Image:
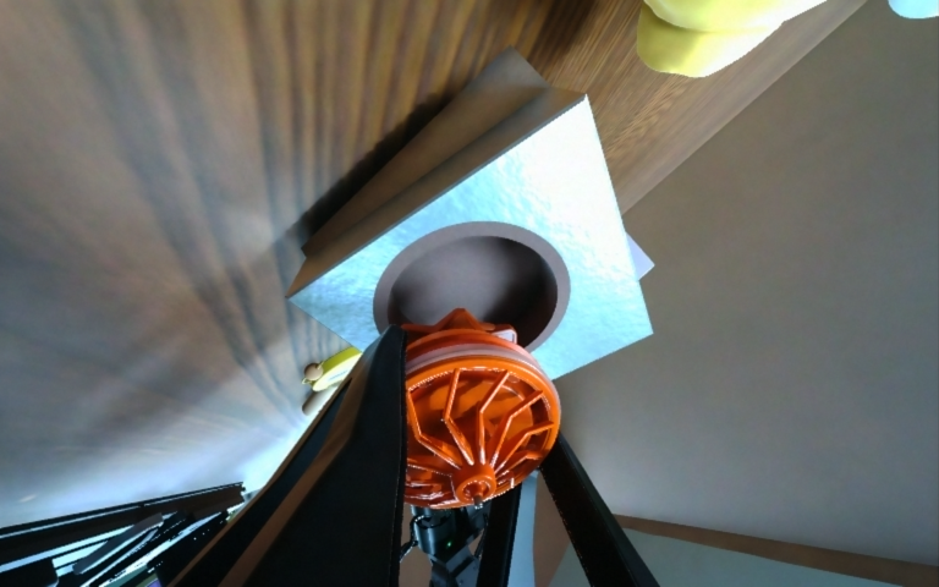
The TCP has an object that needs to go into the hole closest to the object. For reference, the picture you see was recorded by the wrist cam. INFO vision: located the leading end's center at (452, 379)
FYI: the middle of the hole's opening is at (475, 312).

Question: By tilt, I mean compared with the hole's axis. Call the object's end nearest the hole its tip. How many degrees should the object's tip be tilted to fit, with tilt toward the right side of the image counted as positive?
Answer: 5°
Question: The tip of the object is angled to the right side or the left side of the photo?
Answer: It is angled to the left side.
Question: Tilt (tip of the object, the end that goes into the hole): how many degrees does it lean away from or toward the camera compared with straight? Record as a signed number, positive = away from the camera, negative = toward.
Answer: 14°
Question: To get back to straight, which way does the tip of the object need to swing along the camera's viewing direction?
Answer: Toward the camera
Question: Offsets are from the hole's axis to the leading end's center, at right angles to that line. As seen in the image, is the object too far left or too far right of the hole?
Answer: Too far left
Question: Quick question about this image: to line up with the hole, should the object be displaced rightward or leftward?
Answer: It should be displaced rightward.
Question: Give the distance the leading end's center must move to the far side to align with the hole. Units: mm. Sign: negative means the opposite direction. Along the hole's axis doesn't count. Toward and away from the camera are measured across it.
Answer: -13.8
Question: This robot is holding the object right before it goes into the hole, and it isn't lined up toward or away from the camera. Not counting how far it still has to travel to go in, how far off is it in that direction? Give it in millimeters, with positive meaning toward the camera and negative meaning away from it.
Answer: -13.8 mm
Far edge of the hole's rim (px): (481, 365)
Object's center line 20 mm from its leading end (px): (462, 430)
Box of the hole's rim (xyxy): [387, 236, 557, 367]
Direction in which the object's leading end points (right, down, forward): [-0.19, -0.40, 0.90]
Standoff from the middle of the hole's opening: 14.1 mm
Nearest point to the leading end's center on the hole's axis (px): (482, 344)
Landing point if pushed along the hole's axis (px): (448, 346)
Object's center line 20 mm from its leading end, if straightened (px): (459, 442)
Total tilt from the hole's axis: 14°
